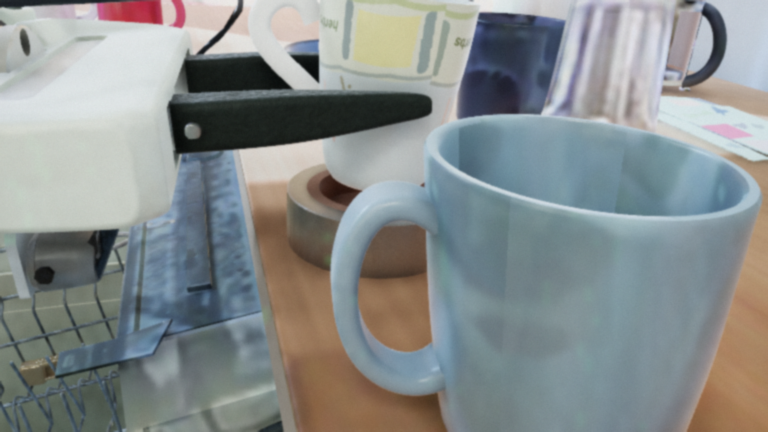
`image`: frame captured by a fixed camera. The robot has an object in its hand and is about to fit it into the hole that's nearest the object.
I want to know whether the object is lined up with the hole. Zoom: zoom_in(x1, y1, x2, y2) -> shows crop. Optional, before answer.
zoom_in(260, 0, 560, 300)
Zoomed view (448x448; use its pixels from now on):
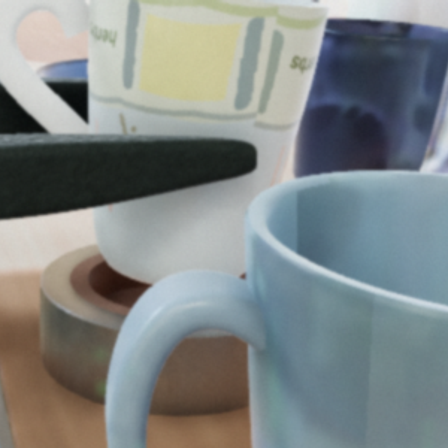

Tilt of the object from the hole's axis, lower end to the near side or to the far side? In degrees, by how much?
1° to the near side

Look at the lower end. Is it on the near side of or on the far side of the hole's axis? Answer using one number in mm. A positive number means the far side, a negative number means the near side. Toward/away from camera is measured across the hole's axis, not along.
+0.4
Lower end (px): (172, 264)
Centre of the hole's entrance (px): (172, 280)
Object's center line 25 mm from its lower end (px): (182, 192)
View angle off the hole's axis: 69°
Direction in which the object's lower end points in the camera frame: [-0.14, 0.91, 0.39]
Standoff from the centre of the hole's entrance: 5.8 mm
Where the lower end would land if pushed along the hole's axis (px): (171, 280)
